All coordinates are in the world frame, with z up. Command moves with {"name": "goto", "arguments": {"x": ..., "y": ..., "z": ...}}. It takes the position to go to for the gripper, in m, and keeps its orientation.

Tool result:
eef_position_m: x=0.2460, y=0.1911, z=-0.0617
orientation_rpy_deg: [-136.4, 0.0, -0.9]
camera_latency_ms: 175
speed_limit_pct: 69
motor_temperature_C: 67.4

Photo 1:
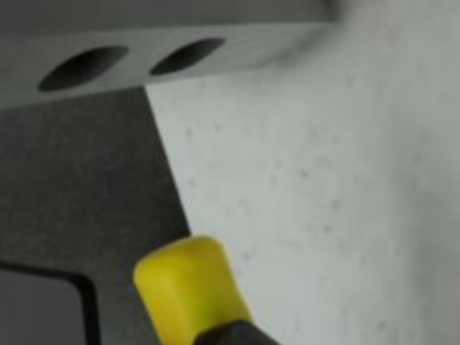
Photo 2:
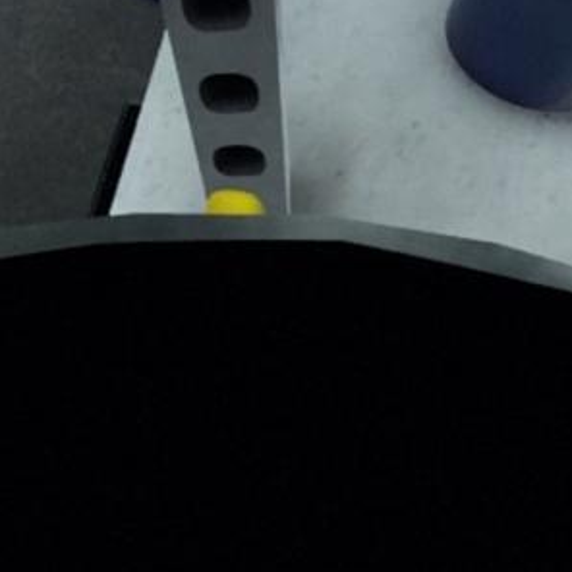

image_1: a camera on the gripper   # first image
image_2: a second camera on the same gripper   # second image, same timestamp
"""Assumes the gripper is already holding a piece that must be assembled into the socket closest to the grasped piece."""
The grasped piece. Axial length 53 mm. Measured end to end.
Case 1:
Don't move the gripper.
{"name": "goto", "arguments": {"x": 0.2460, "y": 0.1911, "z": -0.0617}}
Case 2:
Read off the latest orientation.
[-136.4, 0.0, -0.9]
